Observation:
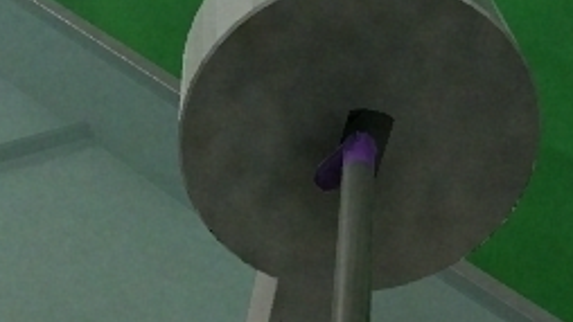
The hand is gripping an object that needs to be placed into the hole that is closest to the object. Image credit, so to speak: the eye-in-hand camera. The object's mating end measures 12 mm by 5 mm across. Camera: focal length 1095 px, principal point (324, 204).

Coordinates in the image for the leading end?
(345, 155)

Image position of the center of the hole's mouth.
(361, 148)

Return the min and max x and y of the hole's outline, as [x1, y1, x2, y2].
[332, 108, 392, 186]

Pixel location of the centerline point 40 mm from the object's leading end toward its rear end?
(335, 295)

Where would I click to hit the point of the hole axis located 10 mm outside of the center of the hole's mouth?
(368, 178)

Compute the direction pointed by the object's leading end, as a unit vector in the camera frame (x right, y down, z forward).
[0.05, -0.52, 0.85]

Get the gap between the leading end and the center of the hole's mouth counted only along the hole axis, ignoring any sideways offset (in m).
0.0022 m

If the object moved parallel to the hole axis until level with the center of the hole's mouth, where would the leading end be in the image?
(344, 149)

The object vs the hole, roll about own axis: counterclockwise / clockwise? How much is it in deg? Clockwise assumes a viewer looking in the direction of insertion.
Clockwise, 29 degrees

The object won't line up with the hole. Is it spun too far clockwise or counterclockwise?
It's spun 29° too far clockwise.

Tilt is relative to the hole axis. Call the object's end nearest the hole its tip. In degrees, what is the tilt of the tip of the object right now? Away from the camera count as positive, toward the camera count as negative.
+2°

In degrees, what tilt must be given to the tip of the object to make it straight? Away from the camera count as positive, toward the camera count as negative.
-2°

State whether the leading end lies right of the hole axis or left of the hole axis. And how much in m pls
Left, 0.0030 m

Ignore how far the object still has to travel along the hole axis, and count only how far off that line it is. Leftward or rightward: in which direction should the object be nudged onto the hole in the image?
Rightward
